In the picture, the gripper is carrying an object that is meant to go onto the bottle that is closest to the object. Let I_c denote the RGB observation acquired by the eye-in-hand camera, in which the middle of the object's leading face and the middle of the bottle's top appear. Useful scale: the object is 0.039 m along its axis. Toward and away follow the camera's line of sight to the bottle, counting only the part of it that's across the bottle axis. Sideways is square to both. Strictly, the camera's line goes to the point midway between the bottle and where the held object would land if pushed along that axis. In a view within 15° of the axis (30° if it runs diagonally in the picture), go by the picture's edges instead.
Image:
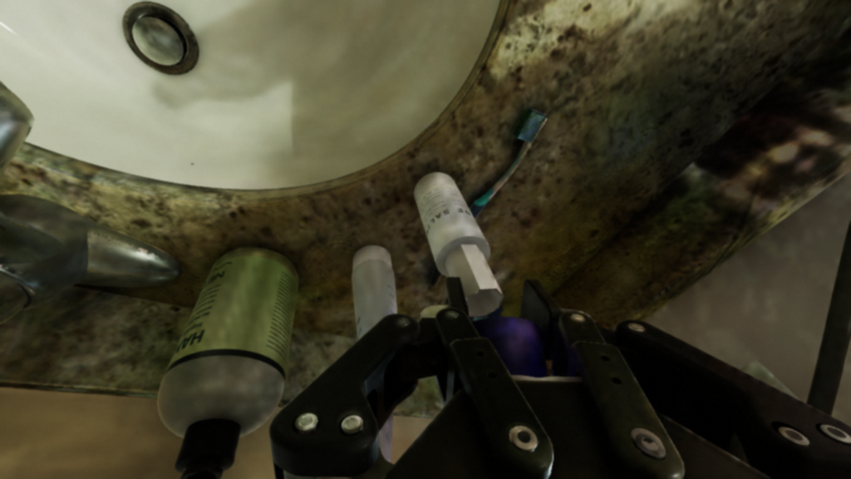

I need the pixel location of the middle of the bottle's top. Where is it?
(483, 303)
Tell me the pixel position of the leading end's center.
(499, 332)
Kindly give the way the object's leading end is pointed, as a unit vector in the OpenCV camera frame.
[0.03, -0.80, 0.60]
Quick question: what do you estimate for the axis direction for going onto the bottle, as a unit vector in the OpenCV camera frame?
[-0.20, -0.62, 0.76]
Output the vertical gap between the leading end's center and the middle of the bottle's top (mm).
26.7
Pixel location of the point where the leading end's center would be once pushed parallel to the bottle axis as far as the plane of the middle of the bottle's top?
(480, 288)
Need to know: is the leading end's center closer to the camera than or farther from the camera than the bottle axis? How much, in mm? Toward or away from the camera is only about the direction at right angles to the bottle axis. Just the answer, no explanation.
12.4 mm closer
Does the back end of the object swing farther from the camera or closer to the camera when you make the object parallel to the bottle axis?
Closer
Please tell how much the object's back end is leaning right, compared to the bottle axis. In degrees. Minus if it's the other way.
-17.1
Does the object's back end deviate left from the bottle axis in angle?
Yes
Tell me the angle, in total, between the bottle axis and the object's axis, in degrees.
19.2
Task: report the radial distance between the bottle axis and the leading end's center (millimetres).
12.5
